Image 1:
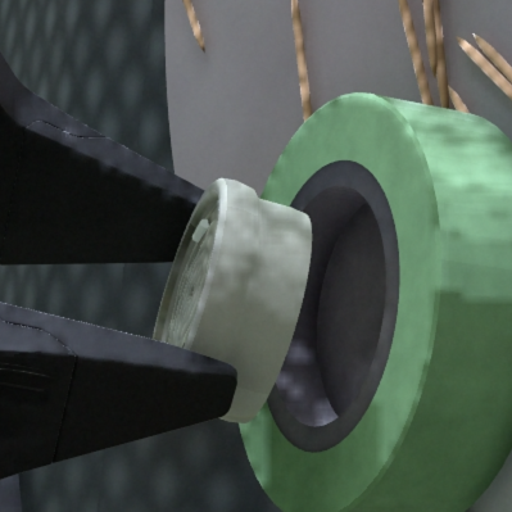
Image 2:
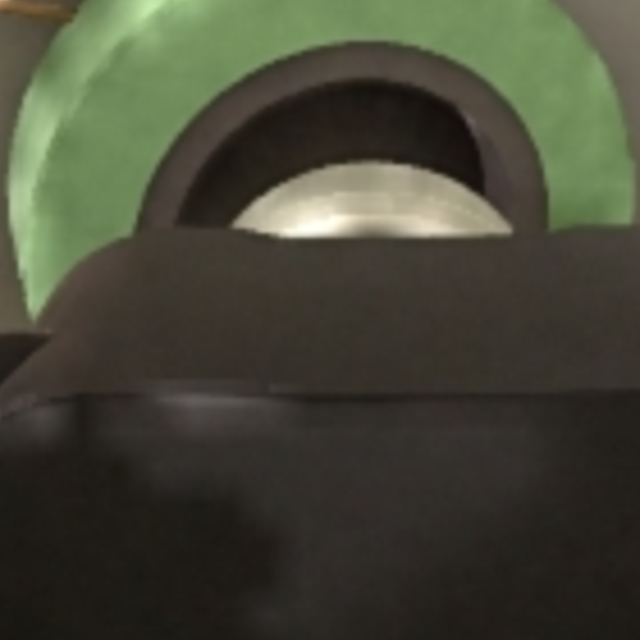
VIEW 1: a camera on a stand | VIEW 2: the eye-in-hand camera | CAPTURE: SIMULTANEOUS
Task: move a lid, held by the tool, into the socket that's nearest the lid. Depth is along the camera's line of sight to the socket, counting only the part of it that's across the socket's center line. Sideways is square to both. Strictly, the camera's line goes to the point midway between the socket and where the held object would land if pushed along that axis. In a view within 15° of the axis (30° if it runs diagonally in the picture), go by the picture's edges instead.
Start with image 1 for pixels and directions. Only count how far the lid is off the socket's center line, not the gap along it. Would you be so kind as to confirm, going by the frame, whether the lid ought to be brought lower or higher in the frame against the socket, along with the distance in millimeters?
Higher, 4.1 mm
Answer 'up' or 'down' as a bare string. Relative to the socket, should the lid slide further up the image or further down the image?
up
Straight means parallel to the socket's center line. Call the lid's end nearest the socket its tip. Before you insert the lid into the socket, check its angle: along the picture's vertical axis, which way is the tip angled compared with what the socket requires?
Down
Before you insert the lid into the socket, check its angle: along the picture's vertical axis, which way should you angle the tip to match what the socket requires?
Up
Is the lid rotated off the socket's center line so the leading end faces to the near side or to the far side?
near side
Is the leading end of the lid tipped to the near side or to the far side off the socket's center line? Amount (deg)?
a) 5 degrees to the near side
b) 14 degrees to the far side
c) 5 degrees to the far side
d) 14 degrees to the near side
d
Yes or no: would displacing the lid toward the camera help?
Yes
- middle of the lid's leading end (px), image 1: (272, 317)
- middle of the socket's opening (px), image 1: (324, 305)
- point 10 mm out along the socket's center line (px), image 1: (283, 299)
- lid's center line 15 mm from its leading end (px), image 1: (205, 298)
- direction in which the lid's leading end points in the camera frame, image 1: [0.92, 0.28, 0.25]
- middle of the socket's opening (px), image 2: (348, 249)
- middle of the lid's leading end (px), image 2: (369, 313)
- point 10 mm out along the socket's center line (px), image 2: (369, 279)
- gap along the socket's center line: 1.02 cm
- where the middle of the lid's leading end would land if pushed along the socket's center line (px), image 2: (347, 282)
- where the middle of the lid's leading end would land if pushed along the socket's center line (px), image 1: (315, 323)
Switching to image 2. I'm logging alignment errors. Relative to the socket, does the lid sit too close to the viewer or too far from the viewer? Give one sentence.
It sits too far from the viewer.
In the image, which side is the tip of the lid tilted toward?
Right
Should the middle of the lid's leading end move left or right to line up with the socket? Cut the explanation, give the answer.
right
